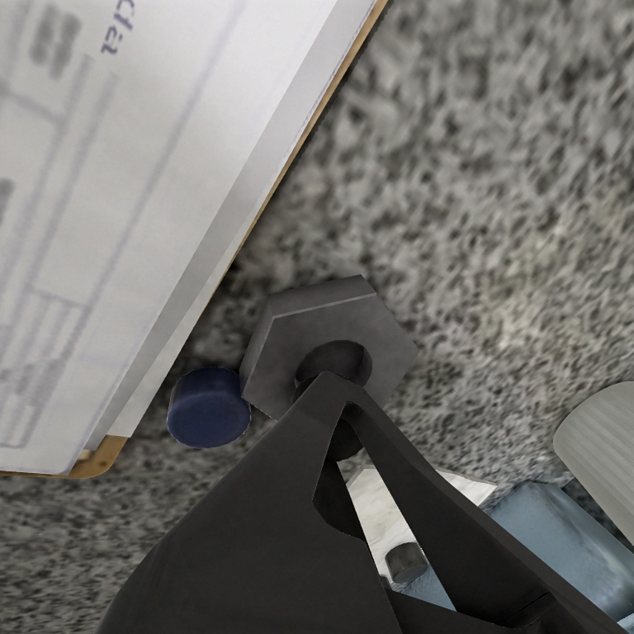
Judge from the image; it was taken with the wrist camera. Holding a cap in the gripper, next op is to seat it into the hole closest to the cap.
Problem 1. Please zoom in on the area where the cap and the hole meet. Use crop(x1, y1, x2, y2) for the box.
crop(220, 300, 380, 460)
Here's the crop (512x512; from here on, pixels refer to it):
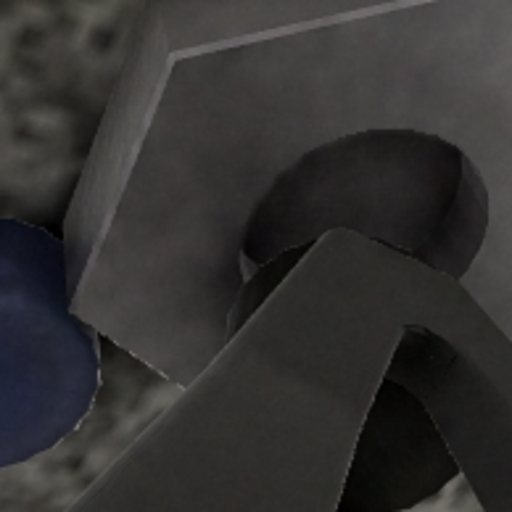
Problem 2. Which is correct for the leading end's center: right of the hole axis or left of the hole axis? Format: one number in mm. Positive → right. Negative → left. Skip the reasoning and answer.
-6
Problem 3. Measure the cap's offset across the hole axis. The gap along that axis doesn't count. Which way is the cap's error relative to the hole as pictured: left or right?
Left
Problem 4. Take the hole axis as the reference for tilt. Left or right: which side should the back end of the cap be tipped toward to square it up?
Right
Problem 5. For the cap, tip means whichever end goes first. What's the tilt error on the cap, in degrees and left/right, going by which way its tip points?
11° right
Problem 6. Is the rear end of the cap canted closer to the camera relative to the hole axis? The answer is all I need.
Yes
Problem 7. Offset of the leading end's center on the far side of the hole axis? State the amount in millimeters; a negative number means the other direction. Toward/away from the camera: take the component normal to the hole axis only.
8
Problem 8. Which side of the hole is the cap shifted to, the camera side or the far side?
The far side, 8 mm.
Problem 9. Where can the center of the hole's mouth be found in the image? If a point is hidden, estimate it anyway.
(367, 238)
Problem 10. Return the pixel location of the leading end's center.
(345, 334)
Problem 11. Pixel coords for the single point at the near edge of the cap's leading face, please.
(310, 235)
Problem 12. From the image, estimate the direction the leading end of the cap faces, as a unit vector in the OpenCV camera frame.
[0.00, -0.41, 0.91]
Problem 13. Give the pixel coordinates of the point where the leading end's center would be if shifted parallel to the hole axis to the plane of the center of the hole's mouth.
(336, 309)
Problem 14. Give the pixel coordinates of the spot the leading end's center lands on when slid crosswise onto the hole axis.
(377, 261)
